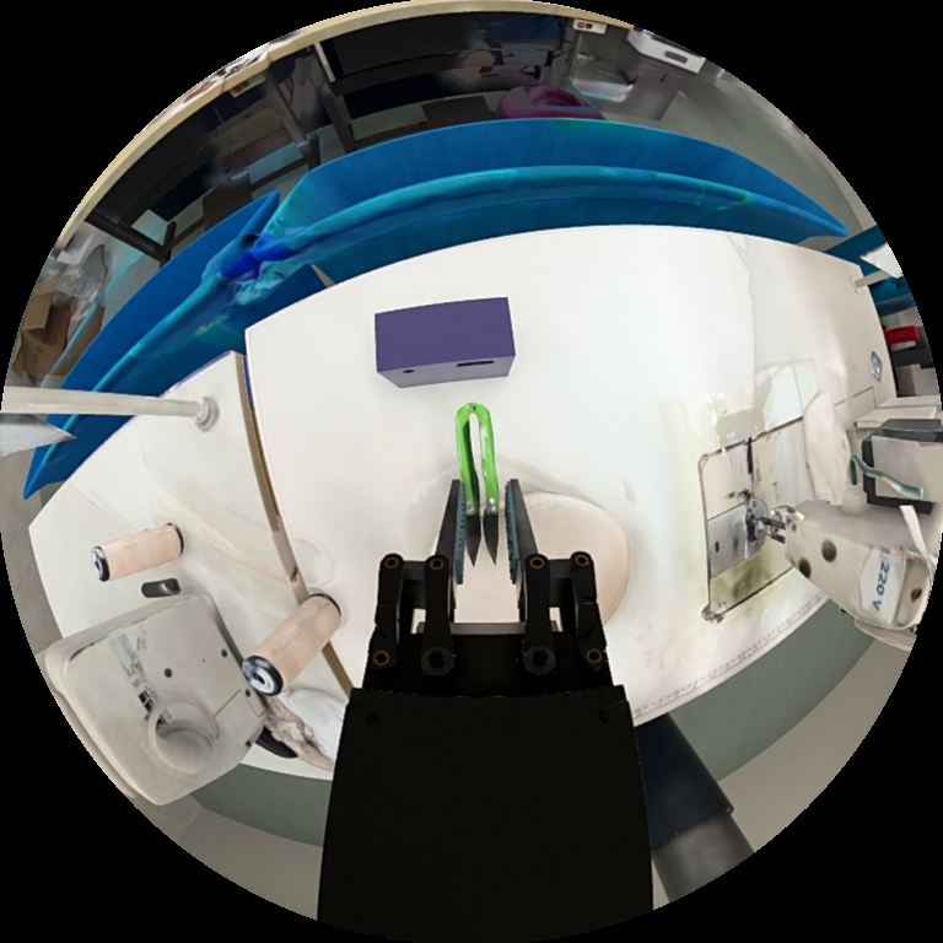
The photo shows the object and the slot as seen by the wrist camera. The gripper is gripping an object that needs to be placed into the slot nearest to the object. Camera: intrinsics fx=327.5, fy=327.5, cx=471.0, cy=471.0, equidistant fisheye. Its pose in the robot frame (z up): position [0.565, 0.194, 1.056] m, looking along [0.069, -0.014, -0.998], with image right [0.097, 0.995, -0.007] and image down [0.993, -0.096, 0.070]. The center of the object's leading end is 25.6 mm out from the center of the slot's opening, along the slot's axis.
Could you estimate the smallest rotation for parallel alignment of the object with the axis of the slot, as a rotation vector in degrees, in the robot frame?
[0, 0, 0]
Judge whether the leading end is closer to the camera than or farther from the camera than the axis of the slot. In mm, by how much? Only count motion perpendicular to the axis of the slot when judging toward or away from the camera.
Can't tell exactly from this view: somewhere between 12.0 mm closer and 1.0 mm farther. A closer look or another angle would help.
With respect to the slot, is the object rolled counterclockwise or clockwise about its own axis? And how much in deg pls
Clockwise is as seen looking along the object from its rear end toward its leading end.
2 degrees clockwise
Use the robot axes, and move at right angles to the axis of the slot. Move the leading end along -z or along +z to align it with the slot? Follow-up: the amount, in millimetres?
Hard to tell from this view: probably between 7.0 mm -z and 6.0 mm +z. I'd look again from closer, or from another side.
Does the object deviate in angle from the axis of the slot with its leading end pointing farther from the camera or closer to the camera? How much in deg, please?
0 degrees
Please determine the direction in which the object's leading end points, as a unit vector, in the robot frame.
[-1.00, -0.01, 0.00]
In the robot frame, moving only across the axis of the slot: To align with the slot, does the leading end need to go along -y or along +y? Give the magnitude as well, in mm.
5.1 mm +y
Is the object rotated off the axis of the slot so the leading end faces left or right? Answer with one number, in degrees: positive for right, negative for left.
0
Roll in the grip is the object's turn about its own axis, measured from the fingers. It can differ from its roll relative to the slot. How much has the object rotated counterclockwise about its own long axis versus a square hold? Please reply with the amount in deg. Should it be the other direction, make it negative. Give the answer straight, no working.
-2
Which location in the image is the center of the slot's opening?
[475, 363]
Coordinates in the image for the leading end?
[471, 402]
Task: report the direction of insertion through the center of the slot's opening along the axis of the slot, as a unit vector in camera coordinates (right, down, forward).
[-0.10, -0.99, -0.07]
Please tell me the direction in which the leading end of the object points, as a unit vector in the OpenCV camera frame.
[-0.10, -0.99, -0.07]
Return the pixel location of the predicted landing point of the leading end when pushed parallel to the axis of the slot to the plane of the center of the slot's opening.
[467, 363]
